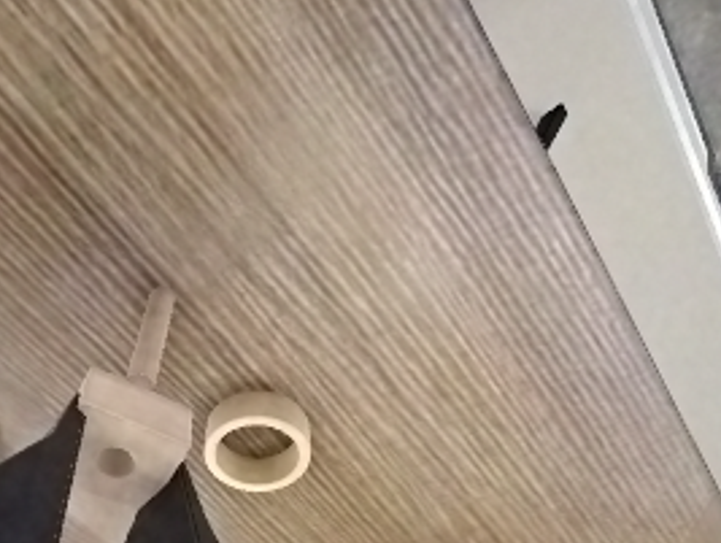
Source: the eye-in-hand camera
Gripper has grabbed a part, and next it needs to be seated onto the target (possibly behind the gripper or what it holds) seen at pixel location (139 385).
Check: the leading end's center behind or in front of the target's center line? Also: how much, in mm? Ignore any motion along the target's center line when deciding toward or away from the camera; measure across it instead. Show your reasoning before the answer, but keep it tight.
Leading end at [123, 424], target at [139, 385]
Gap along the axis ≈ 14.7 mm
Pushed straight on, it lands at [132, 391]
Its miss has a component of 7.6 px away from the viewer
Scale that way ≈ 2.67 px/mm
Offset = 7.6 / 2.67 = 2.8 mm
Answer: Behind, 2.8 mm
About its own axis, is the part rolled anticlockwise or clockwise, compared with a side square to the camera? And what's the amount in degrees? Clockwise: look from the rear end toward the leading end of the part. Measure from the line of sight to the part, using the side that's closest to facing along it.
Clockwise, 14 degrees
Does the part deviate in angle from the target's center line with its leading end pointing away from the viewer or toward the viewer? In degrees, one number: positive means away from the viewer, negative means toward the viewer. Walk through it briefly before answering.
Leading end at [123, 424]
10 mm back along its center line: [118, 448]
If it were straight, that would be at [116, 449]
The difference has a component of 1.5 px toward the viewer
At about 2.69 px/mm, that's 1.5 / 2.69 = 0.6 mm
Its rear end leans asin(0.6 / 10) = 3° that way, so its leading end points away from the viewer
Answer: +3
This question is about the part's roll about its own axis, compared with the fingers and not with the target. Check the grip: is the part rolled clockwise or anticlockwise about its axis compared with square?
Anticlockwise
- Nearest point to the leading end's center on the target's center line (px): [130, 418]
